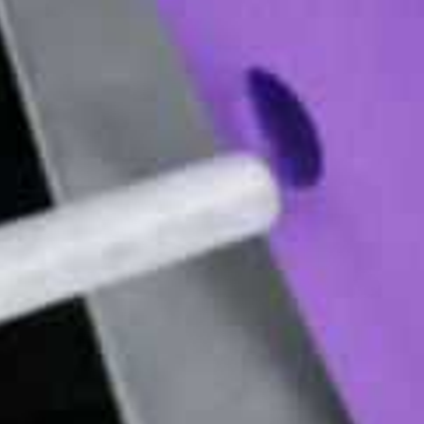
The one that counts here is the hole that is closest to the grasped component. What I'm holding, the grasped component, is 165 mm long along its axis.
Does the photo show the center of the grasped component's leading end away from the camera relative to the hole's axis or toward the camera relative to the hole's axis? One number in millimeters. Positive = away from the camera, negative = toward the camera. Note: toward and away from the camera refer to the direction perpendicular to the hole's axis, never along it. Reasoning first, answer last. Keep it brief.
Leading end at (258,188), hole at (276,128)
Gap along the axis ≈ 6.0 mm
Pushed straight in, it lands at (299,165)
Its miss has a component of 0.9 px toward the camera
Scale that way ≈ 4.51 px/mm
Offset = 0.9 / 4.51 = 0.2 mm
Final answer: -0.2

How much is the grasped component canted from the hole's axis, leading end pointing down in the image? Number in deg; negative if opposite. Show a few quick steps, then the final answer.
Leading end at (258,188)
20 mm back along its center line: (105,236)
If it were straight, that would be at (111,271)
The difference has a component of 33.2 px up in the image
At about 9.61 px/mm, that's 33.2 / 9.61 = 3.5 mm
Its rear end leans asin(3.5 / 20) = 10° that way, so its leading end points down in the image
Final answer: +10

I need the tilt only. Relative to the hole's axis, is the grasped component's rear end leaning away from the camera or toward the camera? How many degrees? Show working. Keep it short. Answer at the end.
If it were straight, the grasped component would be seen about 62° from end-on
It's seen about 56° from end-on
Its rear end leans 62 - 56 = 6° toward the camera, so its leading end points away from the camera
Final answer: toward, 6°

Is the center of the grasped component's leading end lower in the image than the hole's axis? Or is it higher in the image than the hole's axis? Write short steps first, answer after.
Leading end at (258,188), hole at (276,128)
Gap along the axis ≈ 6.0 mm
Pushed straight in, it lands at (299,165)
Its miss has a component of 43.6 px down in the image
Scale that way ≈ 9.1 px/mm
Offset = 43.6 / 9.1 = 4.8 mm
Final answer: lower
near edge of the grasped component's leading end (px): (280,177)
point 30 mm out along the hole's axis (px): (56,249)
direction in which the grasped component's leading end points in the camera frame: [0.90, -0.22, 0.38]
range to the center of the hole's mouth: 18.0 cm
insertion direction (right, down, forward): [0.86, -0.41, 0.31]
